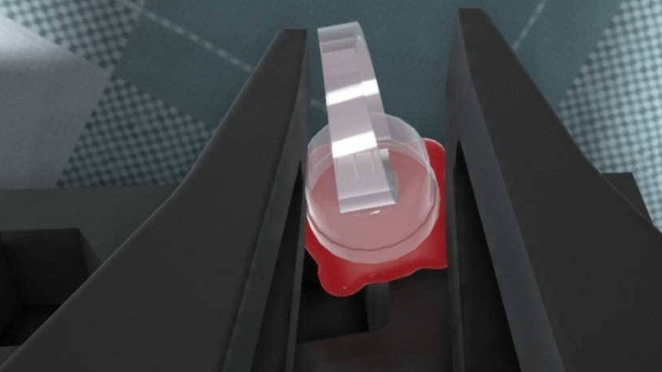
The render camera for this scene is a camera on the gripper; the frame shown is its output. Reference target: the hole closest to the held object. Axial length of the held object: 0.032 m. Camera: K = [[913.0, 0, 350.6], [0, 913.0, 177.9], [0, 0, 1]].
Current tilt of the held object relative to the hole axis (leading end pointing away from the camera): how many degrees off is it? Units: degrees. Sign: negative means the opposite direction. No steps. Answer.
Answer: 10
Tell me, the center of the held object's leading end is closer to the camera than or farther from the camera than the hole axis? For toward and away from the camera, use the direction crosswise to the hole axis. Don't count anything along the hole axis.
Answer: Farther
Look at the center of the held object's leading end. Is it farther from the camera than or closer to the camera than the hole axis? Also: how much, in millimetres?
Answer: Farther, 1.6 mm
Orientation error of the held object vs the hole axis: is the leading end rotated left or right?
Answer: Right
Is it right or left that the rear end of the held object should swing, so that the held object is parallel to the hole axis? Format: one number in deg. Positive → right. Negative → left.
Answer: 12
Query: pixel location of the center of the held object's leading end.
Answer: (377, 216)
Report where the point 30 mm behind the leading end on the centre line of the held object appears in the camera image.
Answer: (344, 71)
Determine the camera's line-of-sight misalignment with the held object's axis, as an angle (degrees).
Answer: 30°
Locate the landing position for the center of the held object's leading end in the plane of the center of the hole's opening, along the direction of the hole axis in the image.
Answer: (367, 271)
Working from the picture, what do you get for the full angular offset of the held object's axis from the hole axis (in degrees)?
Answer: 16°
